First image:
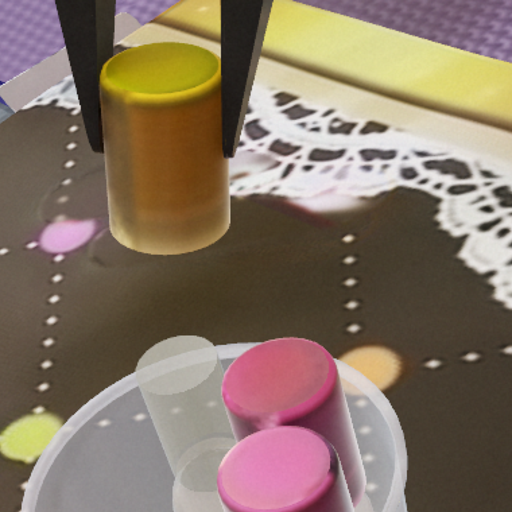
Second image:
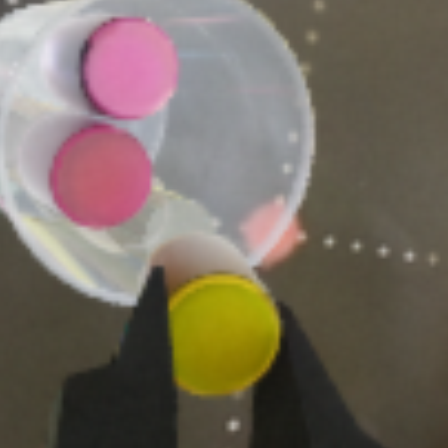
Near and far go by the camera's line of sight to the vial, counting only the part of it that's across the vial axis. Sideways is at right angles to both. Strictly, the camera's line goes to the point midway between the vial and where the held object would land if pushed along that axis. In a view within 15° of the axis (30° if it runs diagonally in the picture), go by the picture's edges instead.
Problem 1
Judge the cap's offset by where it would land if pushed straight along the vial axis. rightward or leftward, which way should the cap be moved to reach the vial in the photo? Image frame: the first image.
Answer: leftward

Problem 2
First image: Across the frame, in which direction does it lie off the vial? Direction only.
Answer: right

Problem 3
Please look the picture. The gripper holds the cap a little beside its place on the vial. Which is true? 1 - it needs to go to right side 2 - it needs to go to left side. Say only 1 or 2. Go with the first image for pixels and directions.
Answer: 2

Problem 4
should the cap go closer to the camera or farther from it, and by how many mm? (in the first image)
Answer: closer to the camera, 3.3 mm

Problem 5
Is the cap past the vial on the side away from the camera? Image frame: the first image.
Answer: Yes

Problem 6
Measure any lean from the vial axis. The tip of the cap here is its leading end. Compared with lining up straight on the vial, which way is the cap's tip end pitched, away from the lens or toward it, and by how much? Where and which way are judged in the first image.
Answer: Toward the lens, 2.7°

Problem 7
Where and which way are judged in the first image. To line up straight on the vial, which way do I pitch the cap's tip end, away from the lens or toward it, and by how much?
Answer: Away from the lens, 2.7°

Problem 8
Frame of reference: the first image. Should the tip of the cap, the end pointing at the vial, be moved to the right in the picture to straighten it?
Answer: Yes

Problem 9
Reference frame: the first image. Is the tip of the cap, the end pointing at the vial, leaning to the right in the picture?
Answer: No
